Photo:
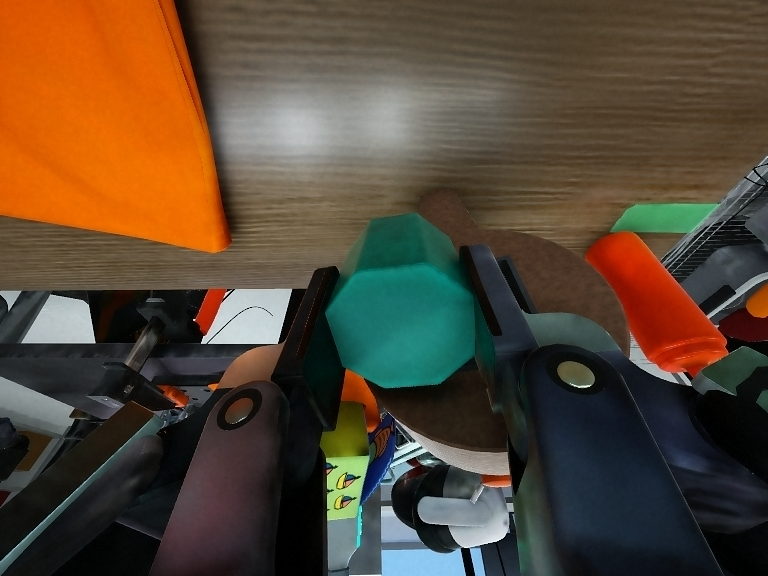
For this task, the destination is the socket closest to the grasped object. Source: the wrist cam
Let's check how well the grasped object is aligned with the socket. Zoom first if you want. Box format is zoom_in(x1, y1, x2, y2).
zoom_in(260, 140, 670, 550)
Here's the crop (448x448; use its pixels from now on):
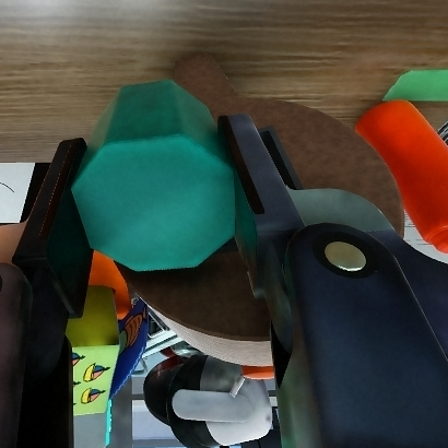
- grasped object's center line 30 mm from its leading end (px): x=149, y=129
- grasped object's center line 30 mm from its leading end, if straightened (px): x=132, y=155
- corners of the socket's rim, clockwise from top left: x=167, y=153, x=268, y=130, x=316, y=231, x=180, y=252
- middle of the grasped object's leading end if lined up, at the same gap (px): x=225, y=163
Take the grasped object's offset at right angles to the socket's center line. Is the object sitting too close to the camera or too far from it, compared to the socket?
Too close
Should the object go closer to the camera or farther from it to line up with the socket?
Farther
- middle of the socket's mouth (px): x=228, y=185
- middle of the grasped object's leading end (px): x=162, y=217
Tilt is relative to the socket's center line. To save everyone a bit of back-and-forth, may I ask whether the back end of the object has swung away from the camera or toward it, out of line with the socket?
Away
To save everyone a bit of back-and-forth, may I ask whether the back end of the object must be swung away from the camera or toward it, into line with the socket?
Toward
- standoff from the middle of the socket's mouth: 1.3 cm
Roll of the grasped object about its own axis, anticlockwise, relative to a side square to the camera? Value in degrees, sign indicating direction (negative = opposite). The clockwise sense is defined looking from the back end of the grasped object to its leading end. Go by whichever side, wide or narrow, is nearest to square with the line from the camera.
-3
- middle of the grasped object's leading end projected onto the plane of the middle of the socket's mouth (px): x=171, y=235
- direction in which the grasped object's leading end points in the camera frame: [0.16, 0.86, 0.48]
